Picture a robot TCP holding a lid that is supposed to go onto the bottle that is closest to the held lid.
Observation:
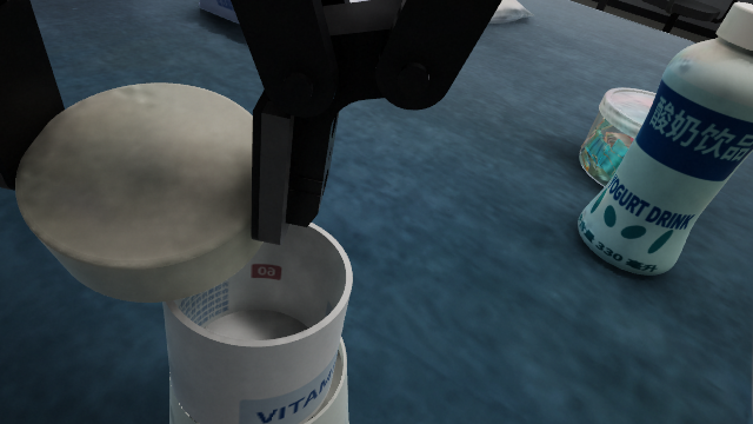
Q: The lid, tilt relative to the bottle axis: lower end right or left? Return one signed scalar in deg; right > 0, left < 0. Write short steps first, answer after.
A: Lower end at (168, 208)
10 mm back along its center line: (160, 185)
If it were straight, that would be at (165, 177)
The difference has a component of 4.0 px left
At about 4.43 px/mm, that's 4.0 / 4.43 = 0.9 mm
Its top leans asin(0.9 / 10) = 5° that way, so its lower end points right
Answer: +5
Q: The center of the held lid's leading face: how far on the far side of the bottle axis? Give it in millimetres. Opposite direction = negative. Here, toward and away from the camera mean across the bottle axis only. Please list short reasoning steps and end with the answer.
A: Lower end at (168, 208), bottle at (261, 268)
Gap along the axis ≈ 7.8 mm
Pushed straight on, it lands at (170, 231)
Its miss has a component of 41.6 px farther from the camera
Scale that way ≈ 2.59 px/mm
Offset = 41.6 / 2.59 = 16.1 mm
Answer: +16.1
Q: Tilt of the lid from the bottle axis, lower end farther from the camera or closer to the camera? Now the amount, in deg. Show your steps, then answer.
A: If it were straight, the lid would be seen about 52° from end-on
It's seen about 37° from end-on
Its top leans 52 - 37 = 15° closer to the camera, so its lower end points farther from the camera
Answer: Farther, 15°
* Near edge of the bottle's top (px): (270, 346)
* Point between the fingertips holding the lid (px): (156, 180)
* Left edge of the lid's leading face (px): (53, 217)
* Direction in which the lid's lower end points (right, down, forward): [-0.16, 0.57, 0.81]
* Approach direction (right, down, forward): [-0.18, 0.78, 0.60]
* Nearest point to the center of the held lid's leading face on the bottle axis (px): (262, 246)
